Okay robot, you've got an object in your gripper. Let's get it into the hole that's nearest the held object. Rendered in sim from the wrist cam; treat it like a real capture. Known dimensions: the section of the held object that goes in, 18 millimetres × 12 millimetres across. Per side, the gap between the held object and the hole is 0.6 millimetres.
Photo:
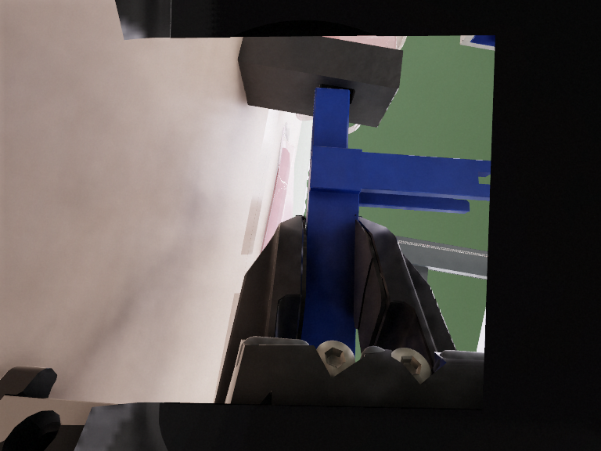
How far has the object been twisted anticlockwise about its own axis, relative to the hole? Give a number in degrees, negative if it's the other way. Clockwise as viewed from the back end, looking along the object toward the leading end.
2
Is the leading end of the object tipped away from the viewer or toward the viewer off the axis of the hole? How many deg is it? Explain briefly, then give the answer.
If it were straight, the object would be seen about 53° from end-on
It's seen about 53° from end-on
Its back end leans 53 - 53 = 0°
So: 0°
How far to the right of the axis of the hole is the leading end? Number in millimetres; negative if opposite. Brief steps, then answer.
Leading end at [331, 94], hole at [335, 94]
Gap along the axis ≈ 3.5 mm
Pushed straight in, it lands at [332, 89]
Its miss has a component of 4.3 px to the left
Scale that way ≈ 1.85 px/mm
Offset = 4.3 / 1.85 = 2.3 mm
So: -2.3
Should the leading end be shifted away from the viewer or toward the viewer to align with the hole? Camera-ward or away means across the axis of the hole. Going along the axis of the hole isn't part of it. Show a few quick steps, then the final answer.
Leading end at [331, 94], hole at [335, 94]
Gap along the axis ≈ 3.5 mm
Pushed straight in, it lands at [332, 89]
Its miss has a component of 4.7 px toward the viewer
Scale that way ≈ 1.23 px/mm
Offset = 4.7 / 1.23 = 3.8 mm
So: away
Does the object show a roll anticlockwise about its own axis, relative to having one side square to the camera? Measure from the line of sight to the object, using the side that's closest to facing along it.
no
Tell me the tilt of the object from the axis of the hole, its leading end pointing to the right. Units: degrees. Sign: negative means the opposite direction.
-6
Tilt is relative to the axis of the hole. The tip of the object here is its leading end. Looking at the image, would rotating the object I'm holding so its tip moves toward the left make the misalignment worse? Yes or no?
Yes
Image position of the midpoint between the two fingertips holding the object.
[328, 220]
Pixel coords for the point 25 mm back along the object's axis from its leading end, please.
[329, 137]
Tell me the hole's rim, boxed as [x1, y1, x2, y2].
[317, 83, 355, 104]
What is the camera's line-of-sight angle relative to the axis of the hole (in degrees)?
53
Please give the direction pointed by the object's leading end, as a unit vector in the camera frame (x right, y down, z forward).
[0.07, -0.97, 0.23]
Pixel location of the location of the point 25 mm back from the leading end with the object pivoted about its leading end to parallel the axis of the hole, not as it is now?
[324, 137]
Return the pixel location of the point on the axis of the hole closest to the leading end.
[335, 100]
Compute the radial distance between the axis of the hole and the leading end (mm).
4.5
